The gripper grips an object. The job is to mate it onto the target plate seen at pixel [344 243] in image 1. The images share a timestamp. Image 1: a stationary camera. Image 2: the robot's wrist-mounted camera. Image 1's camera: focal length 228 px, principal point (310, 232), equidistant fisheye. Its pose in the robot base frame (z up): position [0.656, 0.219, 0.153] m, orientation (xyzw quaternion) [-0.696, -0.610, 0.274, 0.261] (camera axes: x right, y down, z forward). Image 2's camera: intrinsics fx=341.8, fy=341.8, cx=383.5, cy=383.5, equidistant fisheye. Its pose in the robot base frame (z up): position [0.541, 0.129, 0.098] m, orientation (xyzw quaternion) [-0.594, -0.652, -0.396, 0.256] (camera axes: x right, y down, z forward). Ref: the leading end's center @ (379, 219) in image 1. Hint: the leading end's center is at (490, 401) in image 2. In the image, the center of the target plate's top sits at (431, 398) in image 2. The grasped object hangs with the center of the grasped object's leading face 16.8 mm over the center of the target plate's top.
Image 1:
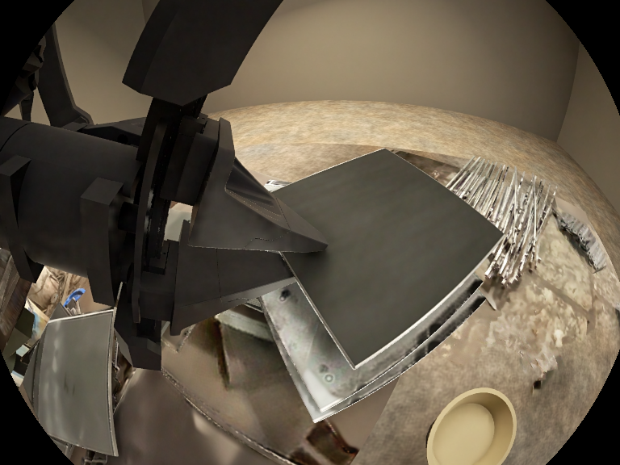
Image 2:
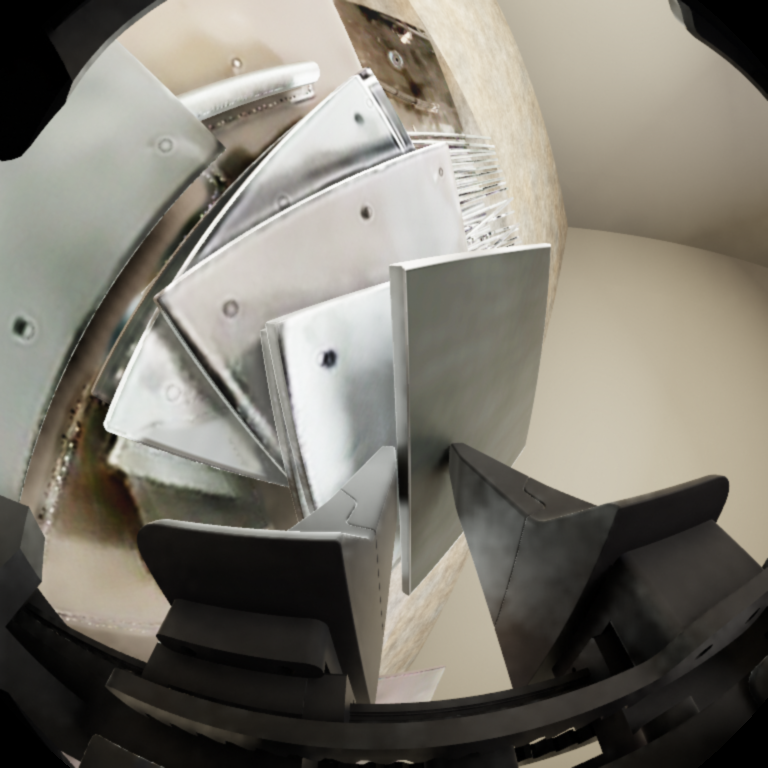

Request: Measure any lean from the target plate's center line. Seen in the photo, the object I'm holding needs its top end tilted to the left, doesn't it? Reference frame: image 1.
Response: No
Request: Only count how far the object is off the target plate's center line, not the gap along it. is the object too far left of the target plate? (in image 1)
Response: no
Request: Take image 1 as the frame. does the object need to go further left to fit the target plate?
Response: yes
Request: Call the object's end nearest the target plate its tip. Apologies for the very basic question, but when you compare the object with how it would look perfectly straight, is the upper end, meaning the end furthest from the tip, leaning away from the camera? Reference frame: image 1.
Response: No
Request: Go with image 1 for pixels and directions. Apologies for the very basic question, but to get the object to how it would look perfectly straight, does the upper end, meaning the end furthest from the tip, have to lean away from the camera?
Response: Yes
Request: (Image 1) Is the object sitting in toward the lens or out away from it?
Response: out
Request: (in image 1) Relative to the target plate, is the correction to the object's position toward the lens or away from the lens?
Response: Toward the lens
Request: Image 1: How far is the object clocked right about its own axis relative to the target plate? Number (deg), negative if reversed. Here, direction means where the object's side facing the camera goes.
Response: 0
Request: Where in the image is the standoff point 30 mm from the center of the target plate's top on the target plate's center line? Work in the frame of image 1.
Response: (347, 207)
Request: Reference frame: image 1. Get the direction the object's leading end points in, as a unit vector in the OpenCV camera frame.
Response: [0.11, 0.66, 0.74]
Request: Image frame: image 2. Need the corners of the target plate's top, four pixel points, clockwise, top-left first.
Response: (271, 323), (490, 256), (483, 423), (340, 588)
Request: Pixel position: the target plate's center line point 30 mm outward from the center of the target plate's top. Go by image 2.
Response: (506, 418)
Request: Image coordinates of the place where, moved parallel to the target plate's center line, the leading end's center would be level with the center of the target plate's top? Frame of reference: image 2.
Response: (454, 392)
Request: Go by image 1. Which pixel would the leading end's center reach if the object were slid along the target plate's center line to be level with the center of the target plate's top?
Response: (375, 238)
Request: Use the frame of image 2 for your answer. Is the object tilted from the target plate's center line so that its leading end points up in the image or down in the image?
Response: Up
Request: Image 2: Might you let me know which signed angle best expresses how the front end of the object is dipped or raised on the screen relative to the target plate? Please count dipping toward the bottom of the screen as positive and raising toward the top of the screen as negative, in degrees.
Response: -3°
